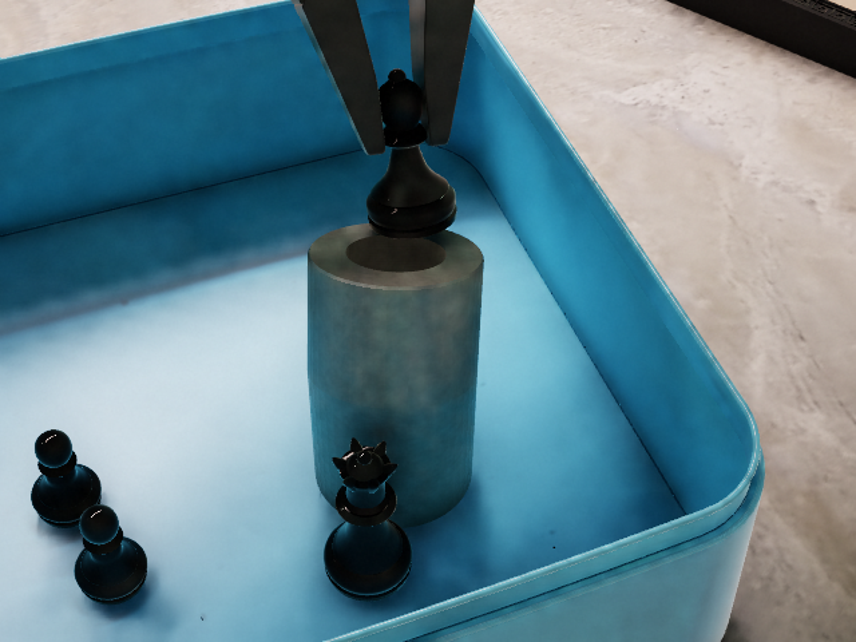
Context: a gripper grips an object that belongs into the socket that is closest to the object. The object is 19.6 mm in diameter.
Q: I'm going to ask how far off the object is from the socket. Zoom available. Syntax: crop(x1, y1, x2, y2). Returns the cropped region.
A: crop(260, 20, 610, 370)
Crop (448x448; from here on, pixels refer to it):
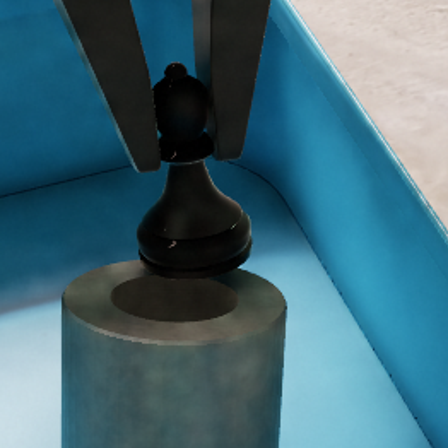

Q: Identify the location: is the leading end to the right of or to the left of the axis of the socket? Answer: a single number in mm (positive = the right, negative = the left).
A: 3.4

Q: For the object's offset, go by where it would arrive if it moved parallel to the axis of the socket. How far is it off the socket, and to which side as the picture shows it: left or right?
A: 3.4 mm to the right

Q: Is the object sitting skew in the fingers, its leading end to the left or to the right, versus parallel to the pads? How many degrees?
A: 0.6° right

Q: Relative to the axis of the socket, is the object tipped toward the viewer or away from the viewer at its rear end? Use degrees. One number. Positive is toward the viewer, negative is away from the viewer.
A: 5.9

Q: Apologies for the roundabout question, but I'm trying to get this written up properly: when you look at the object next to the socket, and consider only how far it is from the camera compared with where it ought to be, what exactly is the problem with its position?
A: It's too far from the camera
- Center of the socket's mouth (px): (174, 297)
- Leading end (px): (196, 255)
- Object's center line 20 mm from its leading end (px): (184, 148)
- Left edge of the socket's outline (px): (110, 295)
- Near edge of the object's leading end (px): (196, 281)
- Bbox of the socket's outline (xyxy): [110, 274, 238, 322]
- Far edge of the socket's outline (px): (175, 274)
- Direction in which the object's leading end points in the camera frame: [0.10, 0.86, 0.50]
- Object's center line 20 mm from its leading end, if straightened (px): (200, 143)
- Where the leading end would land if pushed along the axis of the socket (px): (195, 267)
